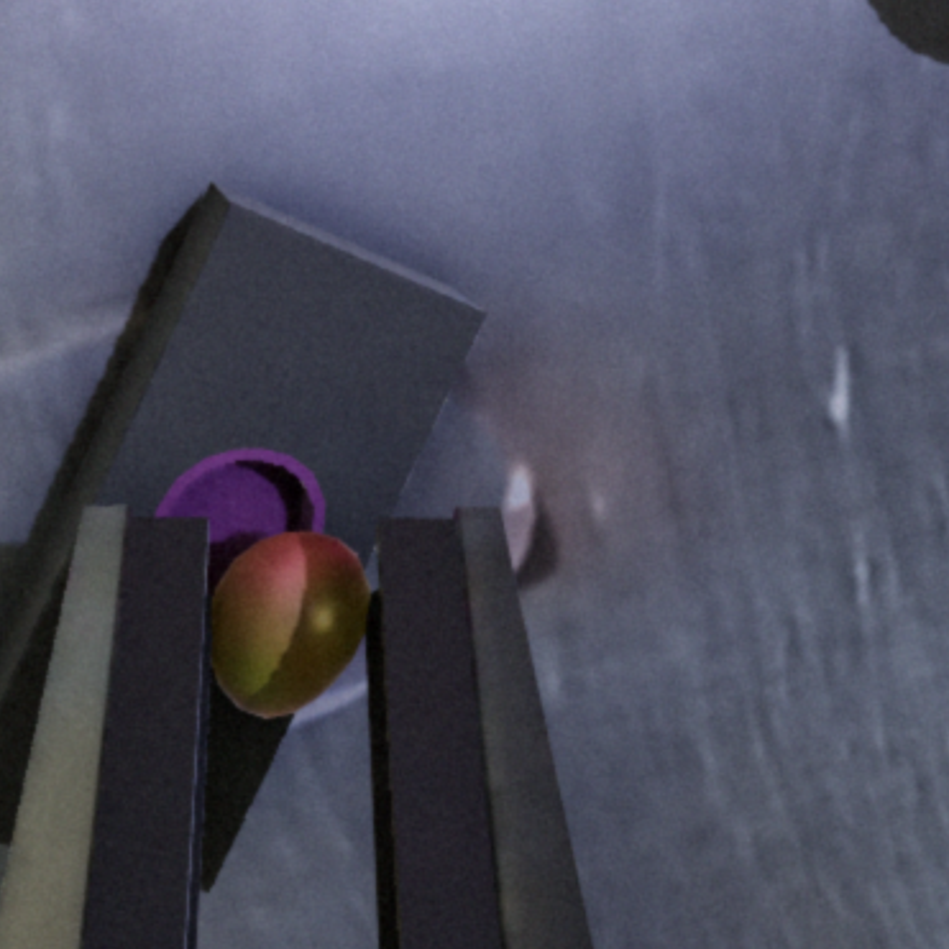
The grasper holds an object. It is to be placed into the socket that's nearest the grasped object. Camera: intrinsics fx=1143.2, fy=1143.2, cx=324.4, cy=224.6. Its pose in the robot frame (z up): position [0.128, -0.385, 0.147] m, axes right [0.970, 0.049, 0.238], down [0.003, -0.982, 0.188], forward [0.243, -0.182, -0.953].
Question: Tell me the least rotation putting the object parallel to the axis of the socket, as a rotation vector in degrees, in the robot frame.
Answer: [4, 1, 0]
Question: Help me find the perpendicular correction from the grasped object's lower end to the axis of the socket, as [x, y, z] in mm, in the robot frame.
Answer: [-2.3, -0.3, 0.0]
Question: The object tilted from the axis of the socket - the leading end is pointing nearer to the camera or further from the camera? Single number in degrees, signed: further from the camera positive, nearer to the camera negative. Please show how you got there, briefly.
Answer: If it were straight, the object would be seen about 32° from end-on
It's seen about 28° from end-on
Its rear end leans 32 - 28 = 4° nearer to the camera, so its leading end points further from the camera
So: 4
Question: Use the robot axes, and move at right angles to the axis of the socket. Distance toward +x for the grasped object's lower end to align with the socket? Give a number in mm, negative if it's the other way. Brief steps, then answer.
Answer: Move to the right ≈ -2.2 mm, along [0.93, 0.36, 0.00]
Move further from the camera ≈ -0.5 mm, along [0.36, -0.93, 0.00]
x: -2.2 × 0.93 + -0.5 × 0.36 = -2.2 mm
So: -2.2
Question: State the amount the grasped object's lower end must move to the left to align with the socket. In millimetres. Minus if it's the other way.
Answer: 2.2
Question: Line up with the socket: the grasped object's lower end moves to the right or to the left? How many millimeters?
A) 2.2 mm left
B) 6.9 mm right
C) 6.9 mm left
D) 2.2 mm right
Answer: A
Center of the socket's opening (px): (237, 543)
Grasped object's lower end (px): (284, 613)
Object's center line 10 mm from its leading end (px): (303, 657)
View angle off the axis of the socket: 28°
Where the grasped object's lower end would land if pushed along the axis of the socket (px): (255, 539)
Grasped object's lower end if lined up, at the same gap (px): (264, 617)
